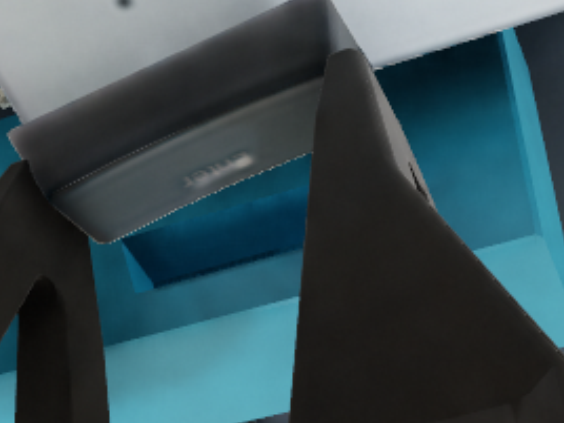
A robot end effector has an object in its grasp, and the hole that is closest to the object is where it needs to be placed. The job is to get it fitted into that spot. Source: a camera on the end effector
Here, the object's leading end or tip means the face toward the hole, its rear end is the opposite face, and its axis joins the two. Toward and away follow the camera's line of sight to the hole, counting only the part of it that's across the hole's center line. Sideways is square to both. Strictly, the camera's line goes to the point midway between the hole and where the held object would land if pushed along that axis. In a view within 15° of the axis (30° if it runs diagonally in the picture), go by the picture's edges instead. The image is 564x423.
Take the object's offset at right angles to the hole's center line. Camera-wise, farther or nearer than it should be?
Nearer
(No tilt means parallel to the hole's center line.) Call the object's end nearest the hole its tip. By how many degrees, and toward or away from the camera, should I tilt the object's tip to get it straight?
10 degrees, toward the camera.
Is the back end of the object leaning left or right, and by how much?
Left, 5°
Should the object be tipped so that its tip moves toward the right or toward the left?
Its tip should move toward the left.
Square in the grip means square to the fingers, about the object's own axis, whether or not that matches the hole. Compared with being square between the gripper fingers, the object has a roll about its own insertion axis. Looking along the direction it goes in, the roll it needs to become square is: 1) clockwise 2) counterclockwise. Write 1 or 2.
1
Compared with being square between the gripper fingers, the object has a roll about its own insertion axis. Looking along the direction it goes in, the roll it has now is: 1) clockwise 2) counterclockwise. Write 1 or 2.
2
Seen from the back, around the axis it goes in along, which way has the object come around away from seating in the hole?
Counterclockwise
